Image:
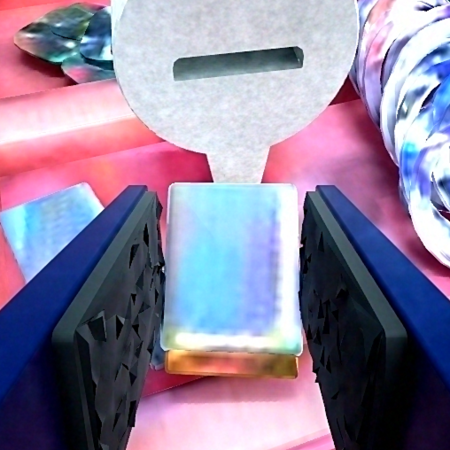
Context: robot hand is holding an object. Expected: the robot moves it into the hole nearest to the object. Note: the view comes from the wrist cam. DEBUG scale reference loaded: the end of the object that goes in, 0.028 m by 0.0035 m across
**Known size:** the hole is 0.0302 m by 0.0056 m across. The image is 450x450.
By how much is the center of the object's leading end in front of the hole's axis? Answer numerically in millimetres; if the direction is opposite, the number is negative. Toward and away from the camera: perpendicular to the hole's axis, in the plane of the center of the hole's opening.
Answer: -9.6
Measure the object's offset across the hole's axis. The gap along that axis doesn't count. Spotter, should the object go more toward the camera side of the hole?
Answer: Yes
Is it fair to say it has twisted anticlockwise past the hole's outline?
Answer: No
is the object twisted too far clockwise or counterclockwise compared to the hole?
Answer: clockwise
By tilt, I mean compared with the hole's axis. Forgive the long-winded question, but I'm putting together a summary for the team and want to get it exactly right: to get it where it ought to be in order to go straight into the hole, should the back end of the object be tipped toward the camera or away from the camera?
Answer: Toward
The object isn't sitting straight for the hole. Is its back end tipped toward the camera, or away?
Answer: Away
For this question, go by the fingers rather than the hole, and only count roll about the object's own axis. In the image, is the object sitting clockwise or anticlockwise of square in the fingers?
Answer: clockwise
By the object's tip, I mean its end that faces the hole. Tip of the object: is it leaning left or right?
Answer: Right.
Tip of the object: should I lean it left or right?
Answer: Left.
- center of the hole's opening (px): (239, 63)
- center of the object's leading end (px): (234, 181)
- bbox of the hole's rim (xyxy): [173, 47, 303, 80]
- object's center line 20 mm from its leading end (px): (234, 273)
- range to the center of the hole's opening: 11.4 cm
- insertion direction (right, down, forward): [-0.16, -0.81, 0.56]
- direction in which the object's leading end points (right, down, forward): [0.00, -0.97, 0.23]
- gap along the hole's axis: 25.7 mm
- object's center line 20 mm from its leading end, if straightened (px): (252, 257)
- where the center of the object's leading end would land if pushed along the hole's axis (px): (217, 106)
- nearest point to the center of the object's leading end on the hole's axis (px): (261, 139)
